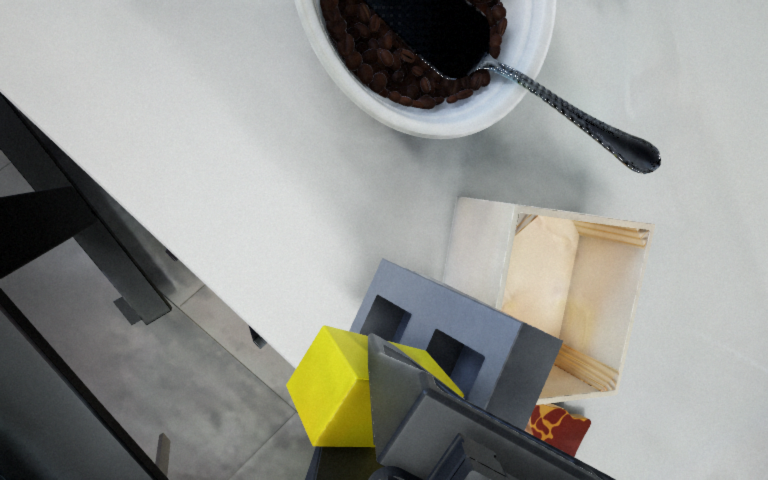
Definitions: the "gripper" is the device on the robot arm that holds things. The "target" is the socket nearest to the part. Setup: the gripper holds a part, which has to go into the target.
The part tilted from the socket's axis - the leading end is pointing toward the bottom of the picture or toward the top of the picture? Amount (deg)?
Up, 1.3 deg
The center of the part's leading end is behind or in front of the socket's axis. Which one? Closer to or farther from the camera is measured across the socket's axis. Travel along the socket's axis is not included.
Behind
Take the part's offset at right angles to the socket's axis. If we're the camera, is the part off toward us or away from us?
away from us
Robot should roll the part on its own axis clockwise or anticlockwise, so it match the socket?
anticlockwise
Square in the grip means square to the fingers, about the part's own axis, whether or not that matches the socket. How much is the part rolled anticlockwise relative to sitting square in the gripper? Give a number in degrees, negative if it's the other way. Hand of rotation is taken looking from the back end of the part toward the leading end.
-1.1
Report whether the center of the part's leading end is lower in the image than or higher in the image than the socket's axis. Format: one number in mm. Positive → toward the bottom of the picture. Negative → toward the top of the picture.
+12
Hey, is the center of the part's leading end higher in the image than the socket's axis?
No
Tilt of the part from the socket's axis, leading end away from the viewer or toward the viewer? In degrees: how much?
Toward, 1.2 deg
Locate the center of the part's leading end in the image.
[426, 397]
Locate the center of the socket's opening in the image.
[445, 372]
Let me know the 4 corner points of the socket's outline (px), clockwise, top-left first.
[435, 327], [485, 356], [456, 423], [409, 386]
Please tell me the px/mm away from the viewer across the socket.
1.8
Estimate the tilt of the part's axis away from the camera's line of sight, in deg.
39.4 deg
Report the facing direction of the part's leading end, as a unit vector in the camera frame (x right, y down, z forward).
[0.70, 0.32, 0.64]
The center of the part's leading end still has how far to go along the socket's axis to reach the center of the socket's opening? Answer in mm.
4 mm
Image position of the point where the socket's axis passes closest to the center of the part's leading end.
[439, 371]
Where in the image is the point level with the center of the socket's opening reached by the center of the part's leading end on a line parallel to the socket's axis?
[432, 398]
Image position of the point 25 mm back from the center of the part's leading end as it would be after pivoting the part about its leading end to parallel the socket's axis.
[388, 390]
